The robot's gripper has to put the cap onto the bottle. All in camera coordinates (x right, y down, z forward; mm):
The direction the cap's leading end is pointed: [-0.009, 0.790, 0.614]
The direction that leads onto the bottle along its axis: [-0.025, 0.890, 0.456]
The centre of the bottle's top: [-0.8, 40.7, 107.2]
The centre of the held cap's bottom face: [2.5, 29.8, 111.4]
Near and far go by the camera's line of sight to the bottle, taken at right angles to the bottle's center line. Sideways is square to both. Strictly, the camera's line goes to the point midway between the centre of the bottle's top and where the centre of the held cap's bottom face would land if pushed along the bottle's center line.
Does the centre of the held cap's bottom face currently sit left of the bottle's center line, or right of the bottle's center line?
right
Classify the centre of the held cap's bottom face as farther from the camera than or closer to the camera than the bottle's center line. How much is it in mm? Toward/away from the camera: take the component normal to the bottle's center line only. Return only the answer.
farther, 9 mm
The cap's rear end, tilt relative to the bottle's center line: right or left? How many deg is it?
0°
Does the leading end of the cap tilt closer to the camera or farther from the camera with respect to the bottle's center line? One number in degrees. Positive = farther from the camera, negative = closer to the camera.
11
